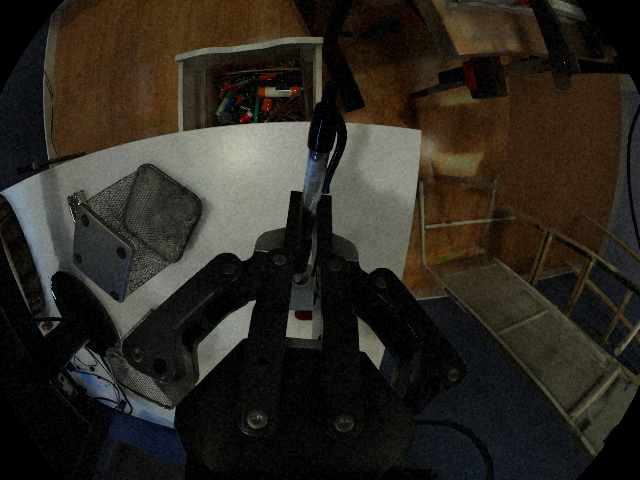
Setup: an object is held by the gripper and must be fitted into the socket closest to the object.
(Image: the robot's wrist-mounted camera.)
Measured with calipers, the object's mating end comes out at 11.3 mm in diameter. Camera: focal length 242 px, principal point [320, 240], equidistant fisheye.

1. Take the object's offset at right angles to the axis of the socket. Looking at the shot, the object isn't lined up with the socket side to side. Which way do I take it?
Right
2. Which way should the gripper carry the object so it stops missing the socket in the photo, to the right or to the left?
It should carry it to the right.
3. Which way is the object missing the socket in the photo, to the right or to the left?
It's missing it to the left.
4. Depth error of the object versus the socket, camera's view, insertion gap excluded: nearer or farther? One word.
nearer
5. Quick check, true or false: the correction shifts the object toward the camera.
False
